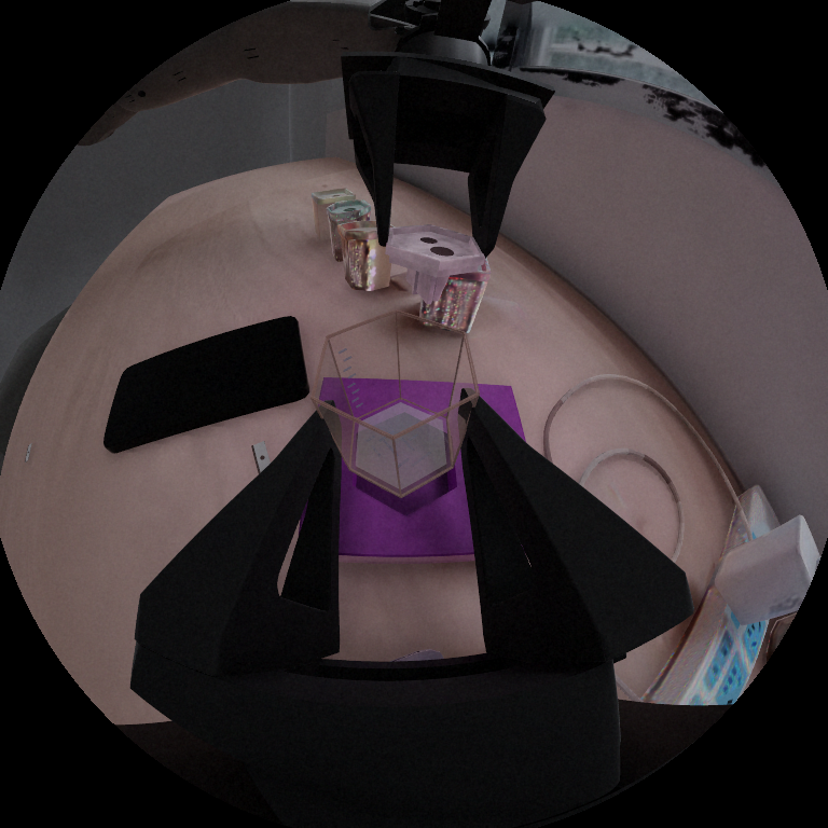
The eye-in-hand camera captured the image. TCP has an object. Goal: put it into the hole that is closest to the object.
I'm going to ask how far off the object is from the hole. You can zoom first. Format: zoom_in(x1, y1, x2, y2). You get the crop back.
zoom_in(290, 290, 560, 560)
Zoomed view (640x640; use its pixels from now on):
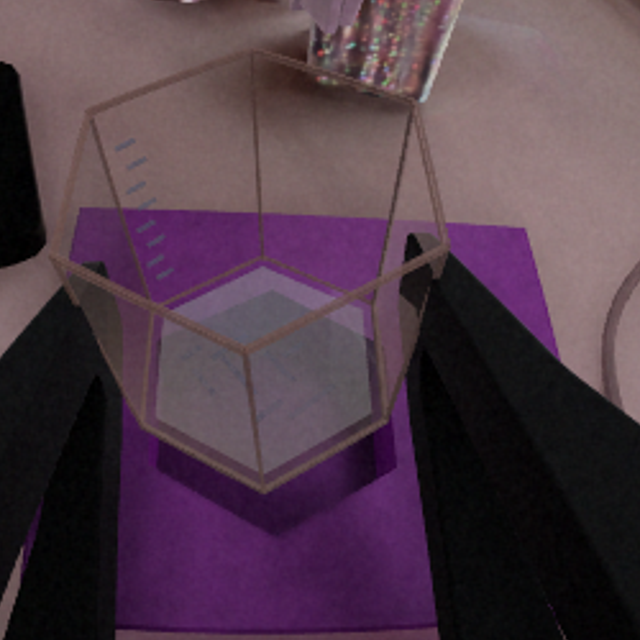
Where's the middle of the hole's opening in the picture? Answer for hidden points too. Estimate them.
(273, 403)
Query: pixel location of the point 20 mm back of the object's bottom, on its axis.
(257, 291)
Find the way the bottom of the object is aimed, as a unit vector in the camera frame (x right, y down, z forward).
[0.00, 0.58, 0.81]
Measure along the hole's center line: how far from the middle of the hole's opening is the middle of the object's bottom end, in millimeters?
6 mm
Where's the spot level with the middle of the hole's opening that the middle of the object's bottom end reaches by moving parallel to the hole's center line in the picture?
(260, 383)
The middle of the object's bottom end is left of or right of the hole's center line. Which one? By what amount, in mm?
2 mm left
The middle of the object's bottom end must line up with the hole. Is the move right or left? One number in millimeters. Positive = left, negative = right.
-2
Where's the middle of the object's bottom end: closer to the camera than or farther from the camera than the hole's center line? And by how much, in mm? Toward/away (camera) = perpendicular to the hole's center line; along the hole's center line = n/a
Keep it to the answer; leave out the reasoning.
3 mm farther
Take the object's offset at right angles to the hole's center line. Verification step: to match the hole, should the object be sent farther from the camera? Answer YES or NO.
NO
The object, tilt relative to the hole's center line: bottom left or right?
Right
